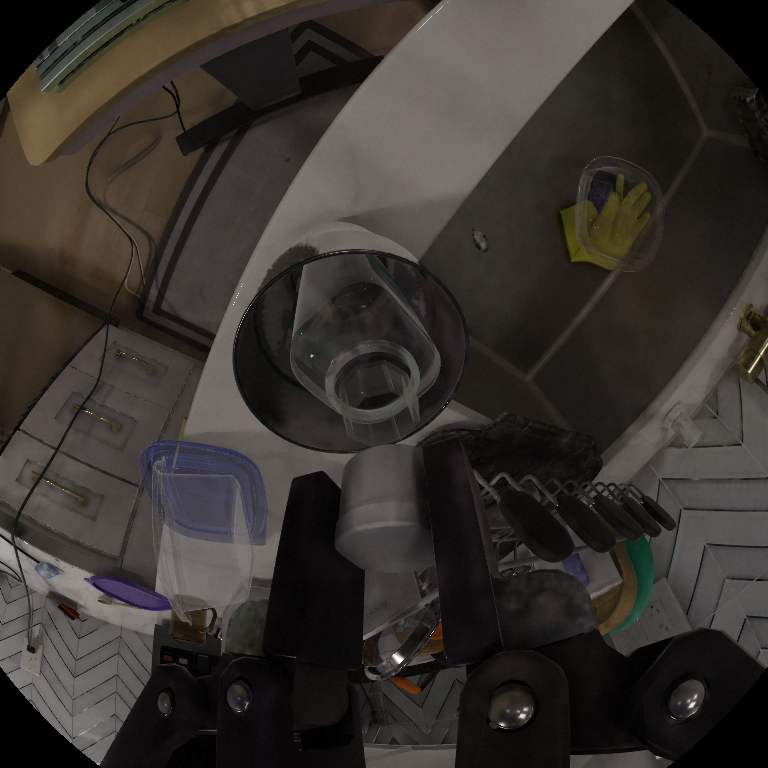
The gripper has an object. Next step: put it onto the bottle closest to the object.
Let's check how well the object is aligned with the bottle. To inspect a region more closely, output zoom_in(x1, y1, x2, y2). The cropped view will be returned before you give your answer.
zoom_in(280, 360, 520, 600)
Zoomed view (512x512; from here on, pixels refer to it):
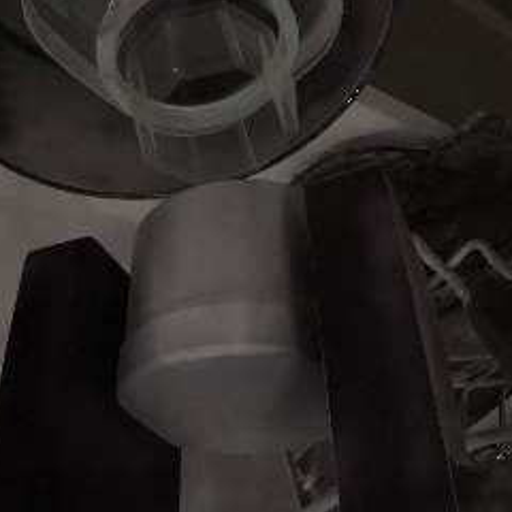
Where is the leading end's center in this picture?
(242, 251)
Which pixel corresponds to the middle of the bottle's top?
(218, 126)
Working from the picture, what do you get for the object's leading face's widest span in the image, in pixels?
218 px
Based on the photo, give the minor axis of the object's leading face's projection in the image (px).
132 px
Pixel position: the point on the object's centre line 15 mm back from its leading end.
(245, 376)
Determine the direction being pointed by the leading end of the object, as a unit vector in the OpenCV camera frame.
[0.00, -0.59, 0.81]
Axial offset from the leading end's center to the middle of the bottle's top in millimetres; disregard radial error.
9.0 mm
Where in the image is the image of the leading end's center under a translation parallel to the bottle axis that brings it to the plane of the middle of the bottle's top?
(226, 190)
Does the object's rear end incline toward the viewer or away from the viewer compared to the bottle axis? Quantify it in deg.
toward, 3 degrees
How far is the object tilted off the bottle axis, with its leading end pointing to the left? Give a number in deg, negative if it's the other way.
-10
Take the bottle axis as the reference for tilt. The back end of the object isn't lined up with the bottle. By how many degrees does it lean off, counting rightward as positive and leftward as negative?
-10°
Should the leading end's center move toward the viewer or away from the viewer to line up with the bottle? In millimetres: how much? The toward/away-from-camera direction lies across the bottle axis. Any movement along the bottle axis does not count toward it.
toward, 10.1 mm
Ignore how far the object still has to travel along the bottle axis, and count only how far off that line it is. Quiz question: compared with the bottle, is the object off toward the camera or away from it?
Away from it
